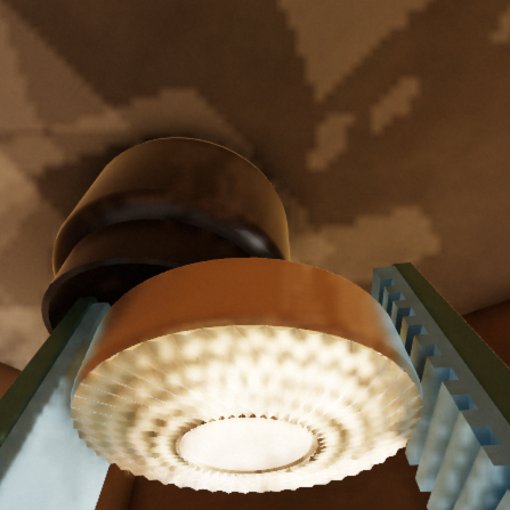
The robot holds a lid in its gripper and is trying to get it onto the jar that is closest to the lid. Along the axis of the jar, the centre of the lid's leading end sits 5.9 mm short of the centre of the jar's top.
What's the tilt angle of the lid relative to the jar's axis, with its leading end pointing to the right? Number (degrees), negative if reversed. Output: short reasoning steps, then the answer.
Leading end at (245, 370)
10 mm back along its center line: (246, 424)
If it were straight, that would be at (243, 426)
The difference has a component of 2.2 px to the right
At about 5.98 px/mm, that's 2.2 / 5.98 = 0.4 mm
Its back end leans asin(0.4 / 10) = 2° that way, so its leading end points to the left
=> -2

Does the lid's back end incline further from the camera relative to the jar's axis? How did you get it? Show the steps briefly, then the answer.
Leading end at (245, 370)
10 mm back along its center line: (246, 424)
If it were straight, that would be at (243, 426)
The difference has a component of 2.1 px nearer to the camera
At about 2.44 px/mm, that's 2.1 / 2.44 = 0.9 mm
Its back end leans asin(0.9 / 10) = 5° that way, so its leading end points further from the camera
=> no

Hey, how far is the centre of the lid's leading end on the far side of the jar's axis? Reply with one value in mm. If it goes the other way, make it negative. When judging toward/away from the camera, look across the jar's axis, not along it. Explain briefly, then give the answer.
Leading end at (245, 370), jar at (162, 341)
Gap along the axis ≈ 5.9 mm
Pushed straight on, it lands at (247, 343)
Its miss has a component of 9.0 px nearer to the camera
Scale that way ≈ 2.7 px/mm
Offset = 9.0 / 2.7 = 3.3 mm
=> -3.3

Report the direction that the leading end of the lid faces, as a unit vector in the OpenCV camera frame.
[0.00, -0.63, 0.77]
